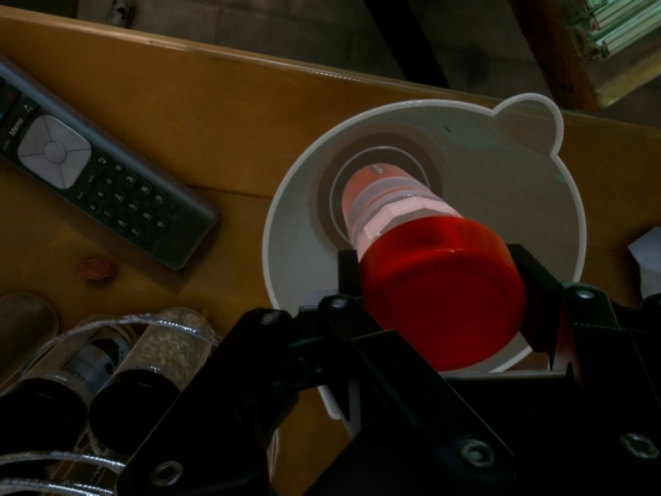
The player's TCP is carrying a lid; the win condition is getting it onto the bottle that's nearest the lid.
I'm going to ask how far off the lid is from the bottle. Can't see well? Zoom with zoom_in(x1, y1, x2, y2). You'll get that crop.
zoom_in(310, 130, 540, 360)
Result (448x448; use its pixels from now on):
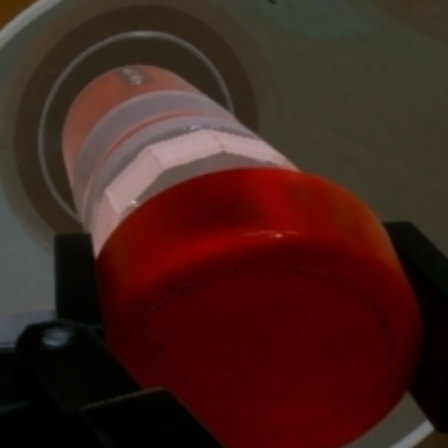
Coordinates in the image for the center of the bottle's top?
(220, 264)
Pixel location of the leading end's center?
(238, 292)
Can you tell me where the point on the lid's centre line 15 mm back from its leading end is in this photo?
(252, 350)
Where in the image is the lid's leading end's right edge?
(390, 297)
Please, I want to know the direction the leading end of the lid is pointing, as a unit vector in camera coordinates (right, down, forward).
[0.03, -0.58, 0.81]
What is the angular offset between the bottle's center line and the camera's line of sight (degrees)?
24.1°
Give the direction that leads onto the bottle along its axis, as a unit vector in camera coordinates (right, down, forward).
[-0.04, -0.30, 0.95]
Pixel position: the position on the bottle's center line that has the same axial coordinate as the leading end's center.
(241, 293)
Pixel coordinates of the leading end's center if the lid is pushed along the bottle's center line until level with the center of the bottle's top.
(218, 263)
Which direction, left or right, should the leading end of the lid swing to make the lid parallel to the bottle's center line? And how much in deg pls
left, 4.0°
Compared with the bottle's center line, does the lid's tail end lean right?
no
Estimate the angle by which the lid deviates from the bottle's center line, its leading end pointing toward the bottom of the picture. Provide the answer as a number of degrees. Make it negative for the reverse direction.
-18.3
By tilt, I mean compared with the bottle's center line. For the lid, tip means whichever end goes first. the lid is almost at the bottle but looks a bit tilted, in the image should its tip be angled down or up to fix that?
its tip should be angled down.
